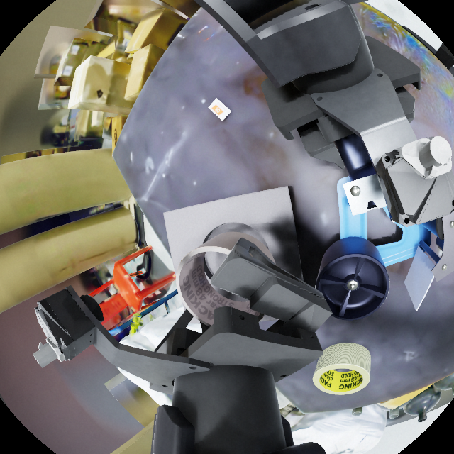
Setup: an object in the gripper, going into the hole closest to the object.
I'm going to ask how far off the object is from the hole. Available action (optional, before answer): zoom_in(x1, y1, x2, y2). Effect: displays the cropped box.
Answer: zoom_in(180, 180, 320, 320)
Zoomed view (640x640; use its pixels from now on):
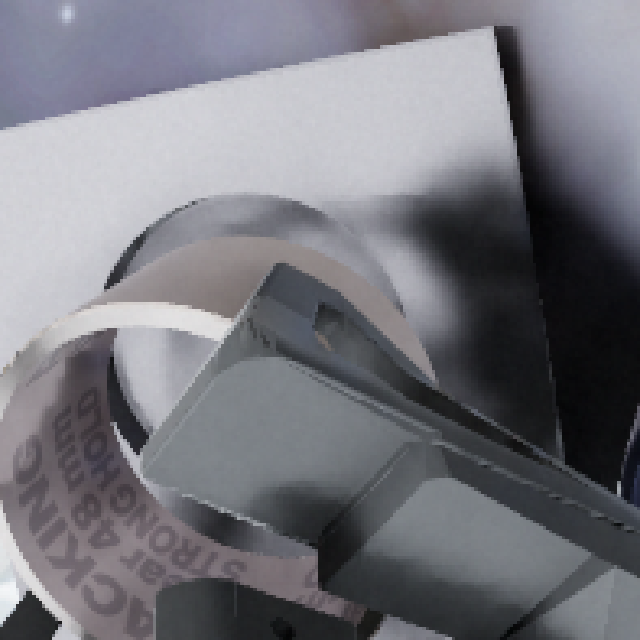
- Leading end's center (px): (257, 416)
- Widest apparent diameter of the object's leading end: 367 px
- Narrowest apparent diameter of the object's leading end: 316 px
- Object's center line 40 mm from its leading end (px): (189, 502)
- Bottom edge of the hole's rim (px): (244, 508)
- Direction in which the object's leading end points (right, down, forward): [0.36, -0.21, 0.91]
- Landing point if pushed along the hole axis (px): (281, 382)
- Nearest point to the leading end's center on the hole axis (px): (217, 386)

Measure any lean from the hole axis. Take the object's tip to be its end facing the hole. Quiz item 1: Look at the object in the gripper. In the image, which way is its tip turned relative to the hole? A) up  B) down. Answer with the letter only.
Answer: A

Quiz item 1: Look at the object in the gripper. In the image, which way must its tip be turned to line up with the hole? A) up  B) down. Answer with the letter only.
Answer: B

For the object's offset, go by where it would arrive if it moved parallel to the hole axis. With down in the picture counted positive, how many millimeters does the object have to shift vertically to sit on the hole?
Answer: -6.4 mm

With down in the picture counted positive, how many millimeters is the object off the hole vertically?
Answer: 6.4 mm

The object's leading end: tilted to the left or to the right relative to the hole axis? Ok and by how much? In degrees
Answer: Right, 7°

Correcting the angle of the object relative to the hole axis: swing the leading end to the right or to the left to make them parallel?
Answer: Left
